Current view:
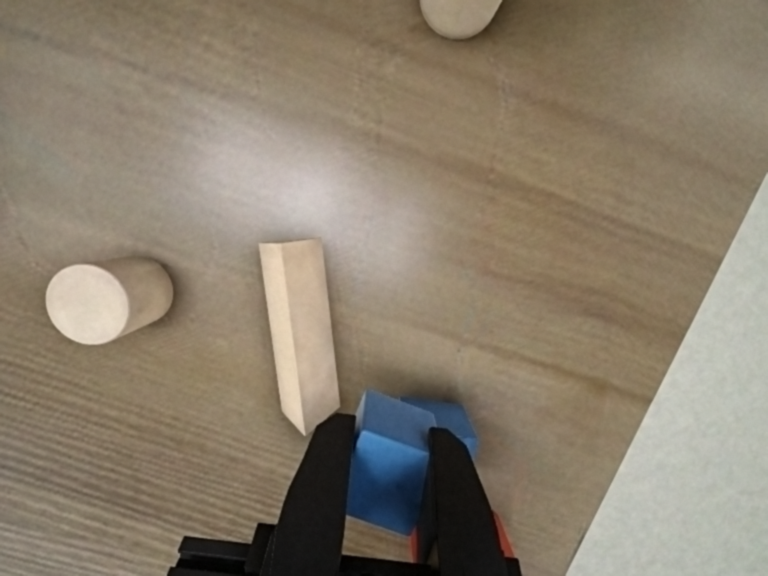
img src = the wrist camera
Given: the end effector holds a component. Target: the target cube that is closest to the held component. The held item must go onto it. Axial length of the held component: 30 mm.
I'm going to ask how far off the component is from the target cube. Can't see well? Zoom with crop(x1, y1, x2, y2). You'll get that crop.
crop(180, 236, 520, 576)
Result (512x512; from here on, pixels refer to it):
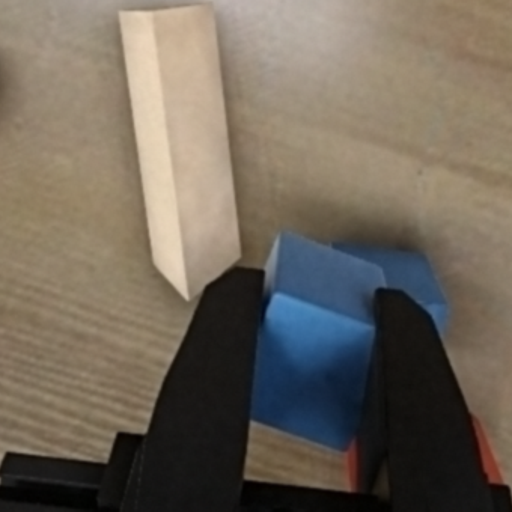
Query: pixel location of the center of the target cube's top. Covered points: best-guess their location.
[383, 351]
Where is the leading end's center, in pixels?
[310, 297]
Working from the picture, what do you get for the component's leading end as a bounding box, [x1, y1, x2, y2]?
[239, 228, 382, 363]
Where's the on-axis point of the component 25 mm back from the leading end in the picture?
[311, 360]
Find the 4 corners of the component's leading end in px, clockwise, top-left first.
[280, 228], [382, 266], [339, 363], [239, 327]
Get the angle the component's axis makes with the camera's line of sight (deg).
30°
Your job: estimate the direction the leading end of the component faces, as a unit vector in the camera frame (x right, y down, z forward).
[0.00, -0.17, 0.99]
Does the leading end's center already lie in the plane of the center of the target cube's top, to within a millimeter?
yes
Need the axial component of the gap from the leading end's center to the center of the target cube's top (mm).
0.8 mm
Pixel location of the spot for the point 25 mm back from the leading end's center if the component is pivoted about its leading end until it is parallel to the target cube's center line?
[312, 360]
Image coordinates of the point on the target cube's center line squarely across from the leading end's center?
[383, 353]
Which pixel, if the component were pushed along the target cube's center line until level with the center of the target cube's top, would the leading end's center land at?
[310, 295]
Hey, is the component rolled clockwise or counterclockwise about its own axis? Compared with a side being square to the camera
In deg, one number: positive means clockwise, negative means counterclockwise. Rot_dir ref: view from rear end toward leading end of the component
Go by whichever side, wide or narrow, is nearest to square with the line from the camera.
23
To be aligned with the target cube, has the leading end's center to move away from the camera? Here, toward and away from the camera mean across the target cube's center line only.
yes
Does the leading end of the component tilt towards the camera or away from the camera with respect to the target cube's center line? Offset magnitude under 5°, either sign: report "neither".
neither
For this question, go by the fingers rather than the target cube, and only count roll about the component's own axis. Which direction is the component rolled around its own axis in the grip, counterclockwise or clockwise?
clockwise
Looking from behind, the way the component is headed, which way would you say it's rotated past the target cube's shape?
Clockwise.
